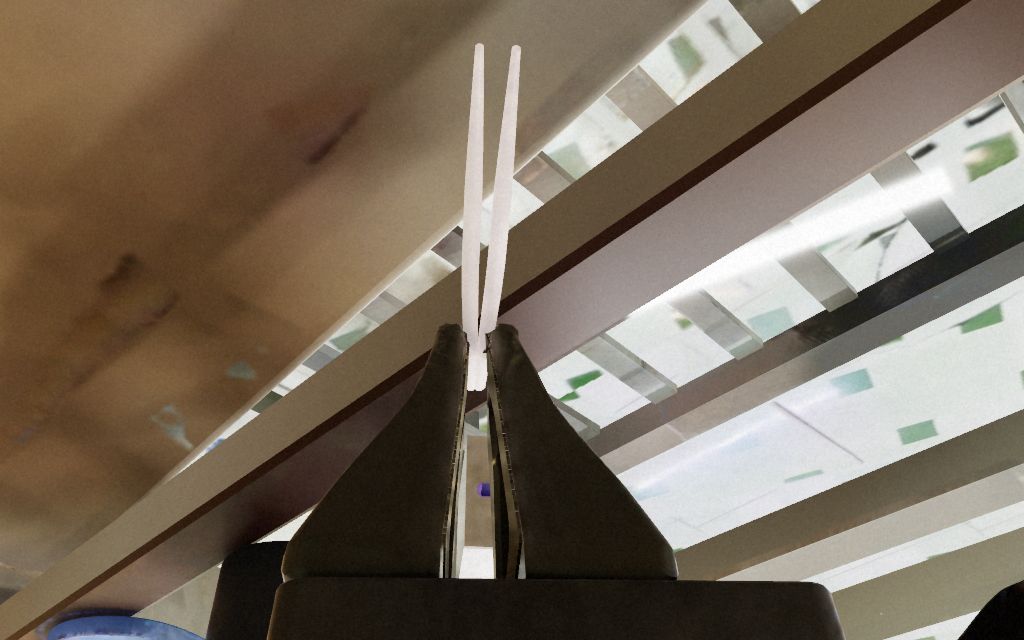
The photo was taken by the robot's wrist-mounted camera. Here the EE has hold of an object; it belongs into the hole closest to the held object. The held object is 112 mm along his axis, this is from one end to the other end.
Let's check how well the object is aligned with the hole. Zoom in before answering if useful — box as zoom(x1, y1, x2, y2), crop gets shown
zoom(290, 210, 620, 540)
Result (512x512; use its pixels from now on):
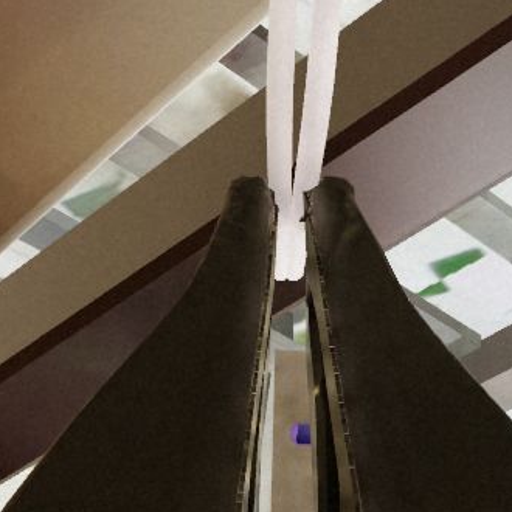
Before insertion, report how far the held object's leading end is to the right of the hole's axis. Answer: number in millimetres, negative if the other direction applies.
-8
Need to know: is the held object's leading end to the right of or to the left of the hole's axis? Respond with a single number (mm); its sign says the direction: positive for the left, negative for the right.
8
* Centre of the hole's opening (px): (312, 434)
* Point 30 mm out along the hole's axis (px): (330, 338)
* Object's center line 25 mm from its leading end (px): (291, 206)
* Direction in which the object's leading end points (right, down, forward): [-0.06, 0.41, 0.91]
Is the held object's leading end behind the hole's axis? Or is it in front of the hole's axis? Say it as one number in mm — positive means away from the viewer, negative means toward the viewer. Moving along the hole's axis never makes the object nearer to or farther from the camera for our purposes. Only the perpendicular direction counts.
-1
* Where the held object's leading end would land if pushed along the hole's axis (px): (265, 433)
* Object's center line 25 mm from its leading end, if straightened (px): (302, 160)
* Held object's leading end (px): (287, 271)
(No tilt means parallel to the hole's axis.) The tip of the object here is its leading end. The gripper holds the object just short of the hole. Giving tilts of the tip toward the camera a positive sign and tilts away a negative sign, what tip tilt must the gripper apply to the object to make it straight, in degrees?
+17.7°
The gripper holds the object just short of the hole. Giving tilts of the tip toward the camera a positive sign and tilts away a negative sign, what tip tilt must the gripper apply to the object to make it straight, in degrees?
+17.7°
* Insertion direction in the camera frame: [-0.11, 0.67, 0.74]
